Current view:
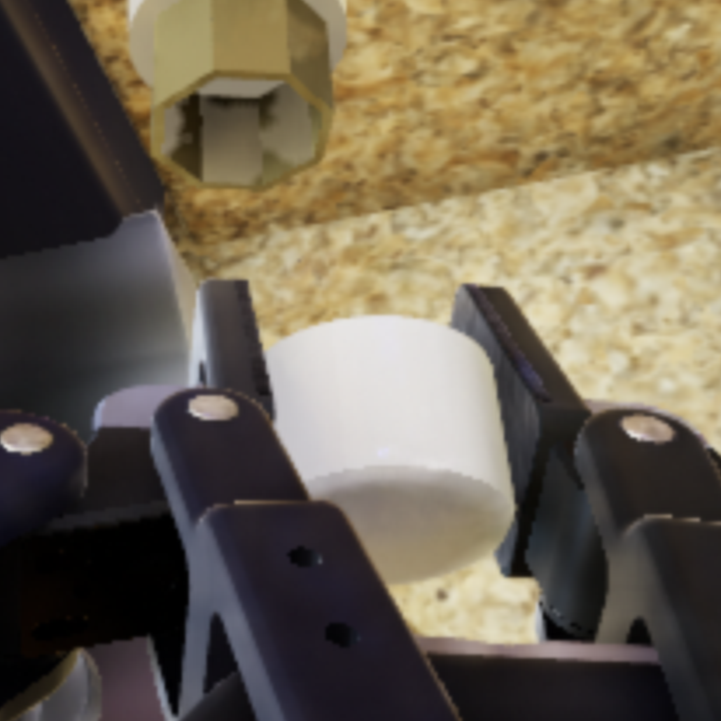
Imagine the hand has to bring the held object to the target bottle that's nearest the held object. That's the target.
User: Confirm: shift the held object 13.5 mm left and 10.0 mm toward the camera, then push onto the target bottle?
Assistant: No. Tilt the held object's back end 4.0° away from the camera, pivoting on its leading end. Then make that move, and guide it straight on.

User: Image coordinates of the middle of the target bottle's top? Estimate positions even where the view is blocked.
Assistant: (240, 134)

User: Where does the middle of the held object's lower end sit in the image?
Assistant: (364, 391)

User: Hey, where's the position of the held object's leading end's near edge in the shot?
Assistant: (364, 316)

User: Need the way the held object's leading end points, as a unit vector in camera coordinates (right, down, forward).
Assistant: [0.03, -0.80, 0.59]

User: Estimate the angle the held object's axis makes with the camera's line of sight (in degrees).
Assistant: 56.6

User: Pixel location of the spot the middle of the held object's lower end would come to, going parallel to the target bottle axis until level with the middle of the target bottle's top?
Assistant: (343, 173)

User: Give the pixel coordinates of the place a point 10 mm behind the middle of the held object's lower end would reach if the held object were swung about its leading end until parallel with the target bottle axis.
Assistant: (371, 464)
